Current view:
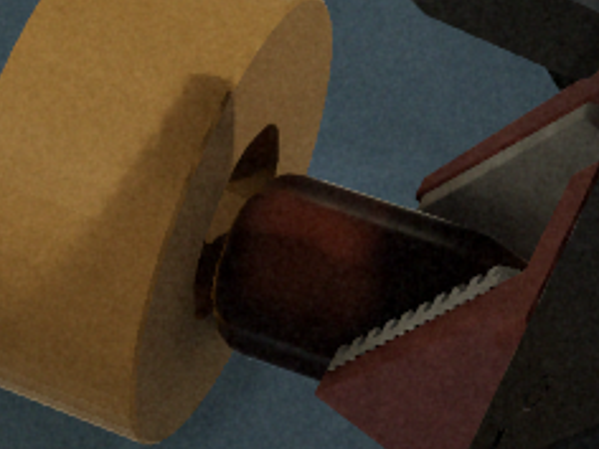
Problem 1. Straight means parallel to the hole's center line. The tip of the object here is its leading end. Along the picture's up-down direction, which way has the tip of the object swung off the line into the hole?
Downward
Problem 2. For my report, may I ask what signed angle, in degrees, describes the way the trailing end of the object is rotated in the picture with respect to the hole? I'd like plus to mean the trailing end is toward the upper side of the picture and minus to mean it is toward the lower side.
+2°
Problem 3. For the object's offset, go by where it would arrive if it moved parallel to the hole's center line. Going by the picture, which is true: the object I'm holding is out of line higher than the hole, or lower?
lower
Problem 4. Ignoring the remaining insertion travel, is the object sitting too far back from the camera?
Yes.
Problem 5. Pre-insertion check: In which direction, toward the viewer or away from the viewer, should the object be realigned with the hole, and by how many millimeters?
Toward the viewer, 3.8 mm
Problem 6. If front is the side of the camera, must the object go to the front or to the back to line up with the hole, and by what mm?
To the front, 3.8 mm.
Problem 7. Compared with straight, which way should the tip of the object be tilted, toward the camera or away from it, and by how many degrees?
Toward the camera, 4°
